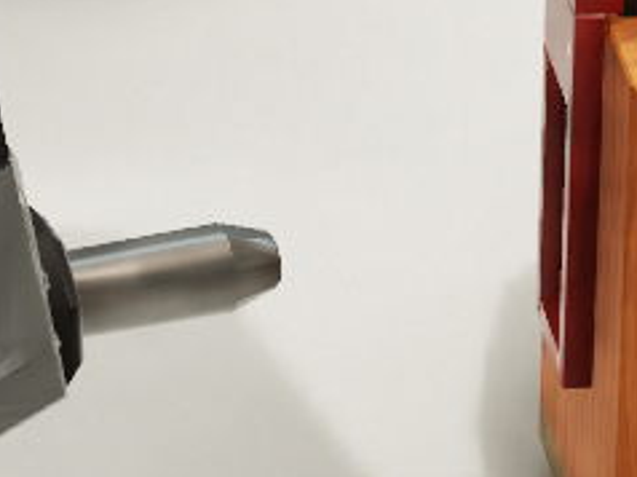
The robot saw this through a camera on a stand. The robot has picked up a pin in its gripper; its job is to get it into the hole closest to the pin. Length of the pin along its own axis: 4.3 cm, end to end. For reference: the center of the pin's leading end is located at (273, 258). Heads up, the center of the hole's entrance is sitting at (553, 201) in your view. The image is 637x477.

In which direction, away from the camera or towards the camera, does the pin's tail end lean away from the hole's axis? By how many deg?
10° towards

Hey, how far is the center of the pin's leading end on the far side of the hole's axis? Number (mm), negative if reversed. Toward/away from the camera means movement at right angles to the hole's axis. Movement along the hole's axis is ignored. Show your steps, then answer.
Leading end at (273, 258), hole at (553, 201)
Gap along the axis ≈ 25.7 mm
Pushed straight in, it lands at (544, 243)
Its miss has a component of 11.8 px away from the camera
Scale that way ≈ 1.7 px/mm
Offset = 11.8 / 1.7 = 6.9 mm
=> +6.9

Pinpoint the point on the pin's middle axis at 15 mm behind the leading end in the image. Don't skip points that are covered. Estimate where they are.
(121, 287)

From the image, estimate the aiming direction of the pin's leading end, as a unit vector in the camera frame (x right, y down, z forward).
[0.92, -0.19, 0.35]
